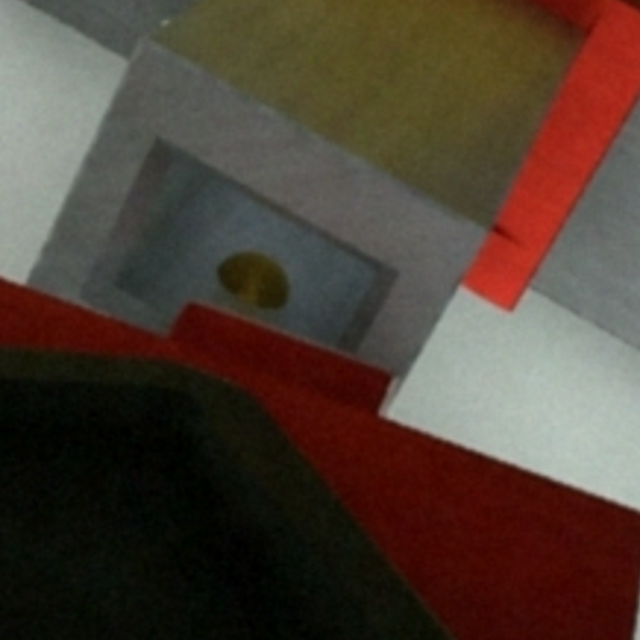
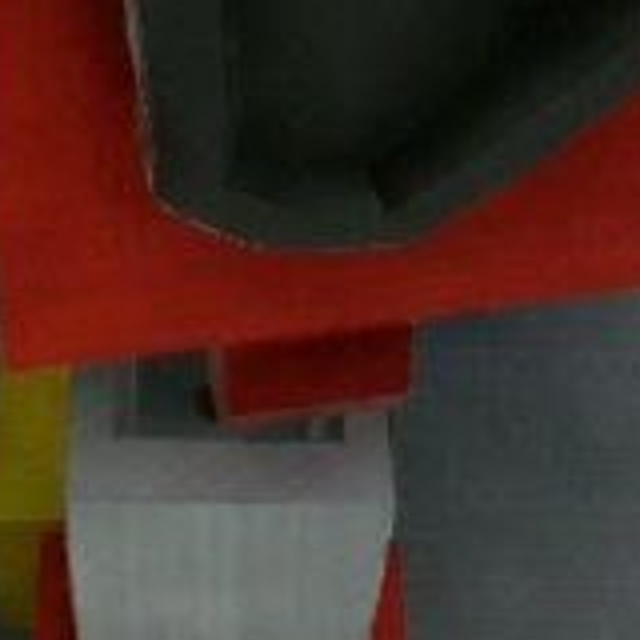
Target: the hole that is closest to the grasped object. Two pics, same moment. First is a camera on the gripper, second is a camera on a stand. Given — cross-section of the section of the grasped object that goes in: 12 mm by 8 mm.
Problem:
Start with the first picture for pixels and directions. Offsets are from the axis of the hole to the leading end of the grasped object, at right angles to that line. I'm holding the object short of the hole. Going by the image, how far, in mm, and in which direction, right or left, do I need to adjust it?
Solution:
3.4 mm, left

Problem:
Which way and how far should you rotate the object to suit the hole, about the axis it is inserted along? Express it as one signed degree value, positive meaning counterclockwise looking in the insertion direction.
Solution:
-10.6°

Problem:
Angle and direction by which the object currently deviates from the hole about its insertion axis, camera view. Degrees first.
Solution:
10.6° counterclockwise

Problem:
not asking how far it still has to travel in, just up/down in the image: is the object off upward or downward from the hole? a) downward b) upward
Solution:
a

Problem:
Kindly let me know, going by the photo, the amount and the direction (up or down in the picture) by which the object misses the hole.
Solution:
Down, 4.4 mm
